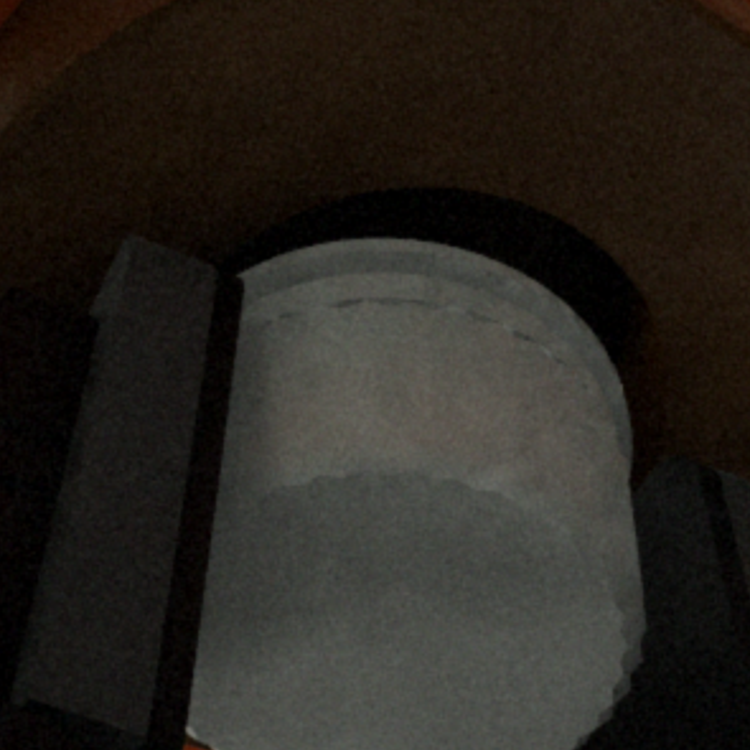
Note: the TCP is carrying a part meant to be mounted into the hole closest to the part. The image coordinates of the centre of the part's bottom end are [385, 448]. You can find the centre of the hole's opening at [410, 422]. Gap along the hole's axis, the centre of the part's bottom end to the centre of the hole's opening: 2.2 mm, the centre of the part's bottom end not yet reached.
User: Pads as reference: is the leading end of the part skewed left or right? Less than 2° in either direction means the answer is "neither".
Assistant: neither

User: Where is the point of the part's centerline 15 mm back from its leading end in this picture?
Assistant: [386, 612]

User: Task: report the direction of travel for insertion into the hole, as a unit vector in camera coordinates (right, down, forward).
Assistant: [-0.11, -0.55, 0.83]

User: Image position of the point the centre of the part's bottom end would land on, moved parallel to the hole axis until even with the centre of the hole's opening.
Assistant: [381, 428]

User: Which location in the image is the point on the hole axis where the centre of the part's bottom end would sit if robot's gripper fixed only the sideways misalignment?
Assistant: [415, 441]
